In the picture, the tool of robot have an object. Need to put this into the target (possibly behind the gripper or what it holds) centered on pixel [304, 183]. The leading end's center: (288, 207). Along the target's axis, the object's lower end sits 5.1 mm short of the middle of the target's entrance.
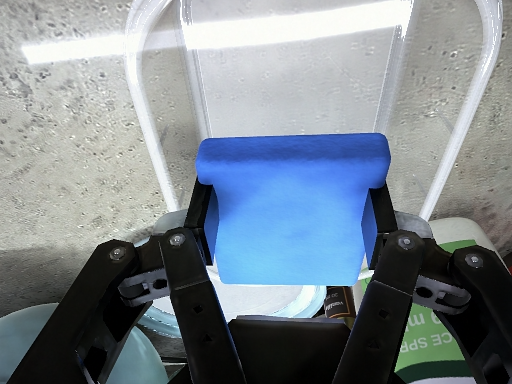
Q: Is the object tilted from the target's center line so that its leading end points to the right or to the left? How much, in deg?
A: 6° right
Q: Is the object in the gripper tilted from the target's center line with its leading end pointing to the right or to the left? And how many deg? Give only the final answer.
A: 6° right
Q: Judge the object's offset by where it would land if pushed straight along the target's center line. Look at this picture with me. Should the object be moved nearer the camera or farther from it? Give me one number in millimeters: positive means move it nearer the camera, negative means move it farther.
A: +9.0 mm
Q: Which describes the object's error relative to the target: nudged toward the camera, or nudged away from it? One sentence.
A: It's nudged away from the camera.
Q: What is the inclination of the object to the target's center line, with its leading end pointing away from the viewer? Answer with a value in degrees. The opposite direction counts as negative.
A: 2
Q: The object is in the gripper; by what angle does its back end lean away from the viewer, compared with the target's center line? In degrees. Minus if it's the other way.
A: -2
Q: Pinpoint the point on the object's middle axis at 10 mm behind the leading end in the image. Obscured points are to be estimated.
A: (288, 224)
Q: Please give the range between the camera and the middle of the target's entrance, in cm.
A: 18.2 cm
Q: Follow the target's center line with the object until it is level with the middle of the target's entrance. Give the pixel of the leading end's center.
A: (287, 198)
